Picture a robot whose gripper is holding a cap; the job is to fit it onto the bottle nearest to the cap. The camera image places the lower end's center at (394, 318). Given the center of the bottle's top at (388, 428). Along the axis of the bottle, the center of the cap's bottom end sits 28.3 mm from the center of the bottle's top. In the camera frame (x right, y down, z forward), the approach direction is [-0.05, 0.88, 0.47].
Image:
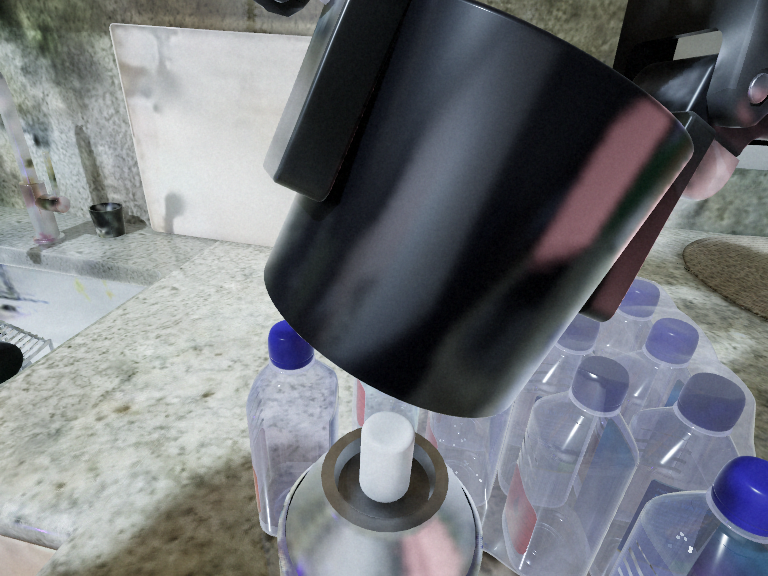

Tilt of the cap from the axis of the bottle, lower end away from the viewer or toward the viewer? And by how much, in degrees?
8° toward
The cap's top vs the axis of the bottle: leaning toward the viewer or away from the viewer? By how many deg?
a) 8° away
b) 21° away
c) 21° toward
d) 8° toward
a
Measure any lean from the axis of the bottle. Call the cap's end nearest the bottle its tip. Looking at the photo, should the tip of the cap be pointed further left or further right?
It should be pointed further right.
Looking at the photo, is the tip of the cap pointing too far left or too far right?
It's pointing too far left.
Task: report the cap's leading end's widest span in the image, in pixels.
282
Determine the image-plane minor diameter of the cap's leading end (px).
110
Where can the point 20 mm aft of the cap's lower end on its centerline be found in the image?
(446, 227)
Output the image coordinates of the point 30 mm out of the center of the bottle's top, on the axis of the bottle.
(397, 311)
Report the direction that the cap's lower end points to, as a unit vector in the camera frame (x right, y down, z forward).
[-0.45, 0.83, 0.33]
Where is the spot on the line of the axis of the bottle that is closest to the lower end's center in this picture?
(397, 319)
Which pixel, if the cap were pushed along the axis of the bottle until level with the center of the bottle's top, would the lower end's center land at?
(385, 427)
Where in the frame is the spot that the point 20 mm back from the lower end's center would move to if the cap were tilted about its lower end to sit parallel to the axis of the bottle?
(401, 218)
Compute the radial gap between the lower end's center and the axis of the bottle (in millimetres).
0.6
